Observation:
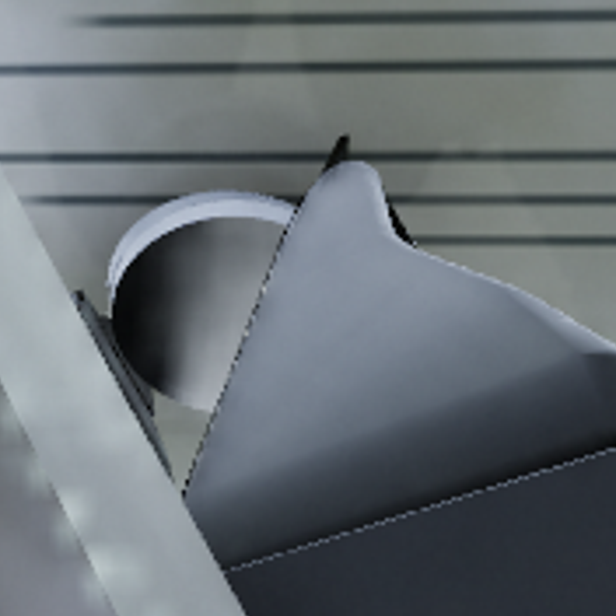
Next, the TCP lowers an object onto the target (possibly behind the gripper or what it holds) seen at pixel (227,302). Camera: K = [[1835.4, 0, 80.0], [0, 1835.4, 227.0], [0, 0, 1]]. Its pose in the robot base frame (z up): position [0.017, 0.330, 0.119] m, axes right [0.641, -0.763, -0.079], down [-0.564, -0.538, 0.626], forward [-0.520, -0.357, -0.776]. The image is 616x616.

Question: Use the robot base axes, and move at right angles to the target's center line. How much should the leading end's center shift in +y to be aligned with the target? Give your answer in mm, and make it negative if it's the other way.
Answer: -1.2
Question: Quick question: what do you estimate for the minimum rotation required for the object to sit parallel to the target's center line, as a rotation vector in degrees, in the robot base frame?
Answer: [3, -4, 0]
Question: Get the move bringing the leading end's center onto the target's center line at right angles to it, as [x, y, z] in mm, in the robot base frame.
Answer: [-2.2, -1.2, 0.0]
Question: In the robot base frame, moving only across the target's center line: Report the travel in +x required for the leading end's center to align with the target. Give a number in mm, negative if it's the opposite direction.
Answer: -2.2
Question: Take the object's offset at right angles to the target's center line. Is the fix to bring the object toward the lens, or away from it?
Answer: Away from the lens, 2.4 mm.
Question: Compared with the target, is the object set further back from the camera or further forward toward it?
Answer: Further forward
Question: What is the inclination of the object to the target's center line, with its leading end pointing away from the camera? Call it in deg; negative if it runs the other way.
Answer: 5
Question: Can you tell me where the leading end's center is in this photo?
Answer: [234, 295]
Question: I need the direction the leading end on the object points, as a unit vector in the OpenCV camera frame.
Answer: [0.07, -0.56, 0.83]
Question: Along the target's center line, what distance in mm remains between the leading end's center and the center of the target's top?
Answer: 2.0 mm
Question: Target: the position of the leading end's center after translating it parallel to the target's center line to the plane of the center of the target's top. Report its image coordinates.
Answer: [234, 279]
